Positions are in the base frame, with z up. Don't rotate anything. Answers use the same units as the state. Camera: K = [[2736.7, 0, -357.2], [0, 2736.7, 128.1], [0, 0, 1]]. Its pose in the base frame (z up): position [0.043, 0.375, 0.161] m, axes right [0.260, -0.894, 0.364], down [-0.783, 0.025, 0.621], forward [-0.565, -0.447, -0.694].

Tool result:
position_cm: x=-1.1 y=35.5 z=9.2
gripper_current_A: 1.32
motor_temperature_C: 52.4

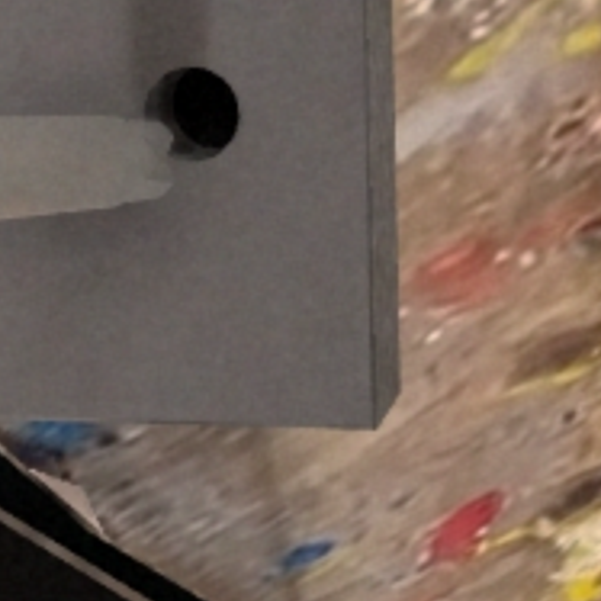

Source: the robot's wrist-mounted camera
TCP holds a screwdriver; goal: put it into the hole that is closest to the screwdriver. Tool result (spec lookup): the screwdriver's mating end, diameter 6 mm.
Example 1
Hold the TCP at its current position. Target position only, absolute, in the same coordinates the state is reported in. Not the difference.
x=-1.1 y=35.5 z=9.2
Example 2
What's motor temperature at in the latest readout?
52.4 C
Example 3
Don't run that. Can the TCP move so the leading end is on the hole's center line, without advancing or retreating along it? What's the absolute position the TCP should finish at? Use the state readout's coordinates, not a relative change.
x=-0.8 y=35.4 z=9.2
